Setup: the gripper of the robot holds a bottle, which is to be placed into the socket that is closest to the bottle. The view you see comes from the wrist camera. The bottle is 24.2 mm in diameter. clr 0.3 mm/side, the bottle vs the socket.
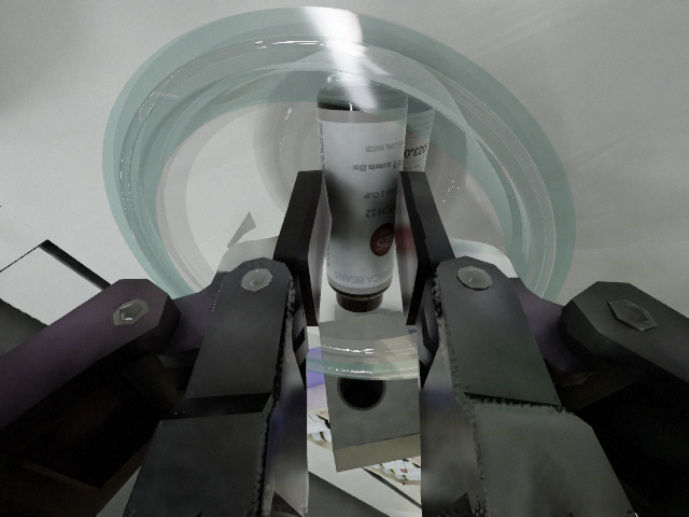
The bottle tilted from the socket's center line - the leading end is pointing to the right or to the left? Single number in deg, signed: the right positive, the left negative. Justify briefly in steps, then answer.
Leading end at (359, 296)
50 mm back along its center line: (361, 165)
If it were straight, that would be at (361, 178)
The difference has a component of 1.7 px to the left
At about 3.54 px/mm, that's 1.7 / 3.54 = 0.5 mm
Its tail end leans asin(0.5 / 50) = 1° that way, so its leading end points to the right
=> 1

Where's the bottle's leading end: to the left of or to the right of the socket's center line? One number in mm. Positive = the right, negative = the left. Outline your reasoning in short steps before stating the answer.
Leading end at (359, 296), socket at (361, 384)
Gap along the axis ≈ 79.0 mm
Pushed straight in, it lands at (357, 384)
Its miss has a component of 3.8 px to the left
Scale that way ≈ 1.76 px/mm
Offset = 3.8 / 1.76 = 2.2 mm
=> -2.2

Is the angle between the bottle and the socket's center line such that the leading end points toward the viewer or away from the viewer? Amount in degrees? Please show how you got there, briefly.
If it were straight, the bottle would be seen about 39° from end-on
It's seen about 50° from end-on
Its tail end leans 50 - 39 = 11° away from the viewer, so its leading end points toward the viewer
=> toward, 11°

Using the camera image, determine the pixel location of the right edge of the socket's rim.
(383, 386)

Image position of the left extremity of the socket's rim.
(339, 383)

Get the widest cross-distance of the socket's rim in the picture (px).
44 px

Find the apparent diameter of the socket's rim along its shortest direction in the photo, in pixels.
43 px

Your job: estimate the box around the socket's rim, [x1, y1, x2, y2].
[339, 364, 383, 407]

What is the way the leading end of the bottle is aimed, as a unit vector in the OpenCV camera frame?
[0.02, 0.84, 0.54]

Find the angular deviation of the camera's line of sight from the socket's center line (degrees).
24°
